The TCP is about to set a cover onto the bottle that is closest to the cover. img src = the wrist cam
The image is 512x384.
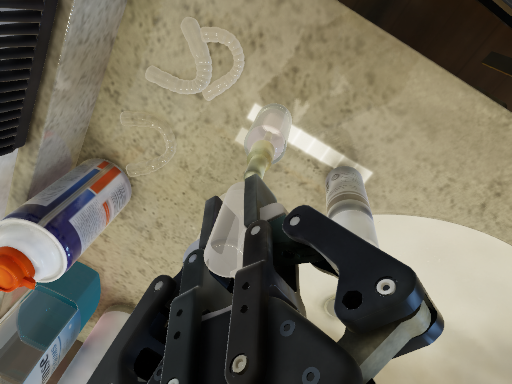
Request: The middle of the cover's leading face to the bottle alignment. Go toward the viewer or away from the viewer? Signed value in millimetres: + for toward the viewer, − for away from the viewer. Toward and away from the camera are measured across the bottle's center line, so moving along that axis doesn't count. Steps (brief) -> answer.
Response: Leading end at [244, 198], bottle at [252, 179]
Gap along the axis ≈ 31.7 mm
Pushed straight on, it lands at [253, 174]
Its miss has a component of 4.9 px toward the viewer
Scale that way ≈ 1.42 px/mm
Offset = 4.9 / 1.42 = 3.5 mm
Answer: -3.5
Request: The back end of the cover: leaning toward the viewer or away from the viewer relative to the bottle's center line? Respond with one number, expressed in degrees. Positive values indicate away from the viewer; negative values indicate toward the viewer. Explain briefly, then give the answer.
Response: Leading end at [244, 198]
50 mm back along its center line: [229, 255]
If it were straight, that would be at [224, 255]
The difference has a component of 1.8 px toward the viewer
At about 1.82 px/mm, that's 1.8 / 1.82 = 1.0 mm
Its back end leans asin(1.0 / 50) = 1° that way, so its leading end points away from the viewer
Answer: -1
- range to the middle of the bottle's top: 22.9 cm
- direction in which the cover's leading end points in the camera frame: [0.10, -0.46, 0.88]
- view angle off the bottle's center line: 28°
